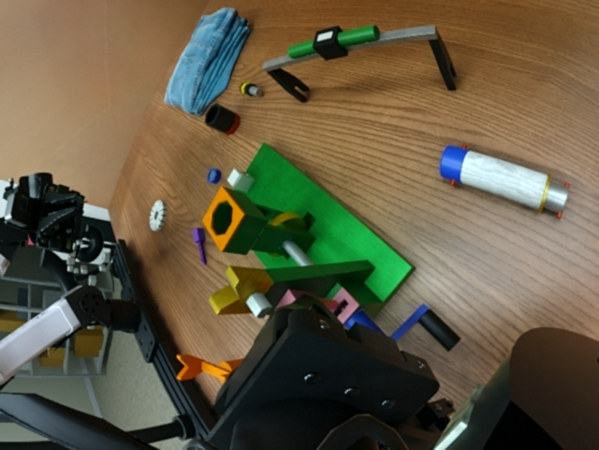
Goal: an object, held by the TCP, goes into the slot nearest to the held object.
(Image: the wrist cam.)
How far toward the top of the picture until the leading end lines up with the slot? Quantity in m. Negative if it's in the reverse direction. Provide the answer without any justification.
0.0001

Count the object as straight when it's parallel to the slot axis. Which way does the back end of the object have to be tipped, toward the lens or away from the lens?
Toward the lens

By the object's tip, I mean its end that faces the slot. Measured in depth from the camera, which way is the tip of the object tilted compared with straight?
Toward the camera

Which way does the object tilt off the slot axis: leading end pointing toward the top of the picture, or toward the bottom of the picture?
Down

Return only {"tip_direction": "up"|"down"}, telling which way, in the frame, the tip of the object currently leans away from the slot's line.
{"tip_direction": "down"}

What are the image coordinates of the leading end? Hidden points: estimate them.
[331, 311]

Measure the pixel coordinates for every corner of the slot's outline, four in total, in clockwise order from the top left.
[344, 298], [348, 303], [332, 322], [328, 317]

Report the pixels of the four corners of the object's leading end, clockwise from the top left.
[337, 300], [340, 304], [325, 322], [323, 319]

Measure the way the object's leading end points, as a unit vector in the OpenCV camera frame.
[0.73, 0.26, 0.63]

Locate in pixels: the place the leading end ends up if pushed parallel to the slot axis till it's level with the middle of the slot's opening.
[338, 310]

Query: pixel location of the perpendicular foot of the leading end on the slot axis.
[330, 311]
